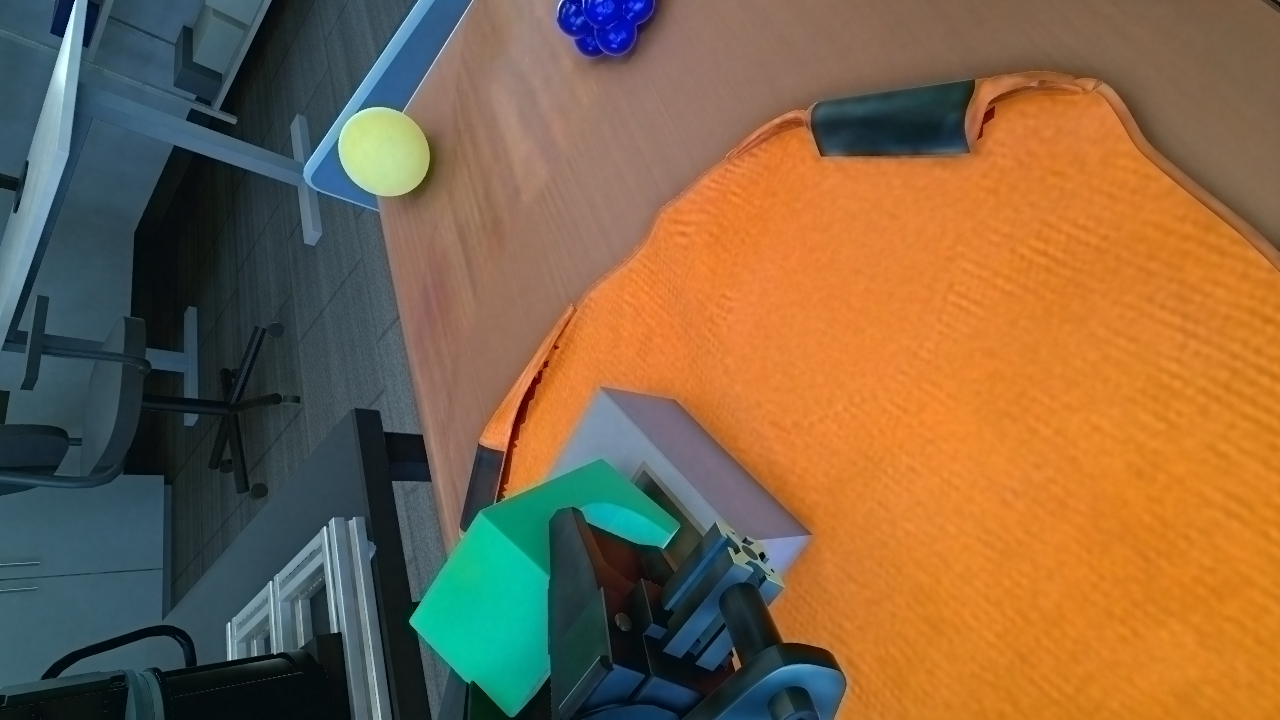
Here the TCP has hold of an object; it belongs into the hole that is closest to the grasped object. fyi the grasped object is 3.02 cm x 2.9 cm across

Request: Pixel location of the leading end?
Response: [611, 531]
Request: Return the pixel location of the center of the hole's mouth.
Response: [646, 544]
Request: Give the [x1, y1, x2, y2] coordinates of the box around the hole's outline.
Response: [593, 469, 707, 624]
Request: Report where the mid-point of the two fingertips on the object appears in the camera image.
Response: [557, 582]
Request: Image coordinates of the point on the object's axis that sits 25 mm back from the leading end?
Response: [572, 559]
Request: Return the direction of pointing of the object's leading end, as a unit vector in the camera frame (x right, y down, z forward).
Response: [0.34, -0.03, 0.94]
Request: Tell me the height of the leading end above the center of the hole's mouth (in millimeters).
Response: 10
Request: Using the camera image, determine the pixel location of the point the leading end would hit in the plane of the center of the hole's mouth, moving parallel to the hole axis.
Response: [635, 529]
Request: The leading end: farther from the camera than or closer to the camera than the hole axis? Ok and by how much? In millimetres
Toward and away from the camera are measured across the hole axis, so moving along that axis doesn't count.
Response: 4 mm farther
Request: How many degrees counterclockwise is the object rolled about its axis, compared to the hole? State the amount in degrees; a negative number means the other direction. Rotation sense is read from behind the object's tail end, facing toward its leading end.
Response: -1
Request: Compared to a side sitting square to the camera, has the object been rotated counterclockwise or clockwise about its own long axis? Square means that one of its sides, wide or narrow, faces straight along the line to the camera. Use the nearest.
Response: Counterclockwise
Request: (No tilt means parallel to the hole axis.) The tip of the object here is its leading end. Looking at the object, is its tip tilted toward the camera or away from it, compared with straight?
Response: away
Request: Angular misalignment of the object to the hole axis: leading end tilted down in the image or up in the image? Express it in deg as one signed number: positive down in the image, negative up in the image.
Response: -15
